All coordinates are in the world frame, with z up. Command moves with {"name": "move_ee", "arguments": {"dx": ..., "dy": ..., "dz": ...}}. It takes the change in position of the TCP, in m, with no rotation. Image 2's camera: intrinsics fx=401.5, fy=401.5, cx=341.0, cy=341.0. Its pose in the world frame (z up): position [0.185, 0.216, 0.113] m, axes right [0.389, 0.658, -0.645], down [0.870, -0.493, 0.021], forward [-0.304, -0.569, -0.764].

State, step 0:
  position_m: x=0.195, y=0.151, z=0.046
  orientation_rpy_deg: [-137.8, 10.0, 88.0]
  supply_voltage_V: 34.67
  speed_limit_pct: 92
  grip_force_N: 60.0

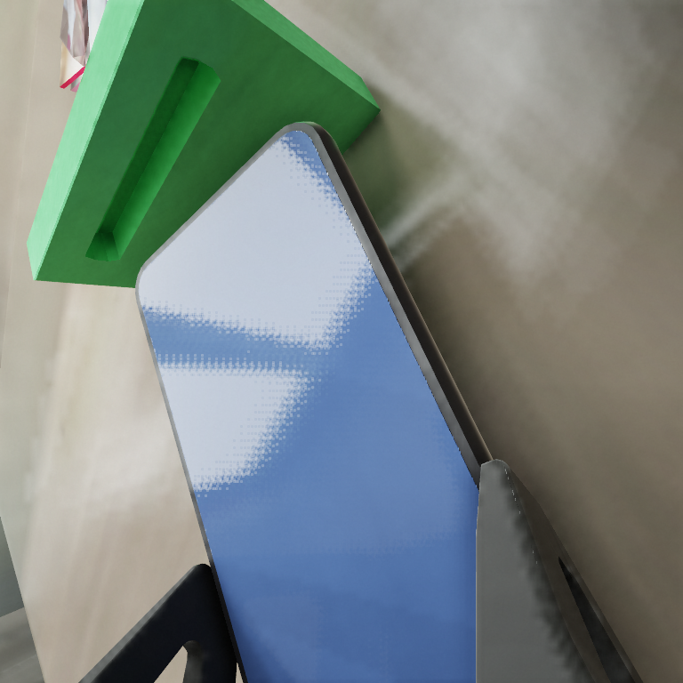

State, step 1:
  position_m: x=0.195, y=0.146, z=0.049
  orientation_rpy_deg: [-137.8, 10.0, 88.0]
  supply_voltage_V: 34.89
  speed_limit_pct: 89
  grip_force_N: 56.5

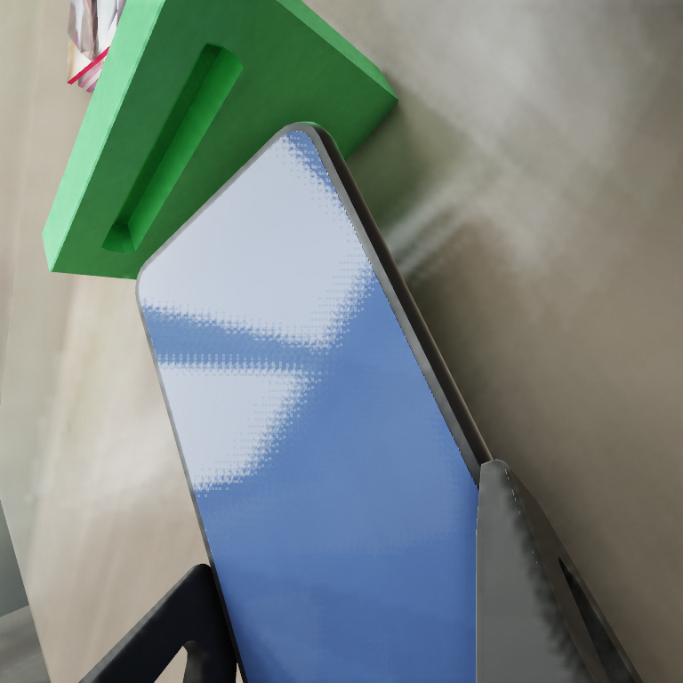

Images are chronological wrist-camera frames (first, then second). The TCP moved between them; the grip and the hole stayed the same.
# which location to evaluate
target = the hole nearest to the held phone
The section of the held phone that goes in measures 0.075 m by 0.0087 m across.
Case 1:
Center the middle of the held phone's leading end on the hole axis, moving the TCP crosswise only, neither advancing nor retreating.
{"name": "move_ee", "arguments": {"dx": 0.000, "dy": -0.009, "dz": 0.006}}

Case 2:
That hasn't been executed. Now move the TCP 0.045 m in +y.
{"name": "move_ee", "arguments": {"dx": 0.000, "dy": 0.045, "dz": 0.000}}

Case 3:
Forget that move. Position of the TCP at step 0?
x=0.195, y=0.151, z=0.046
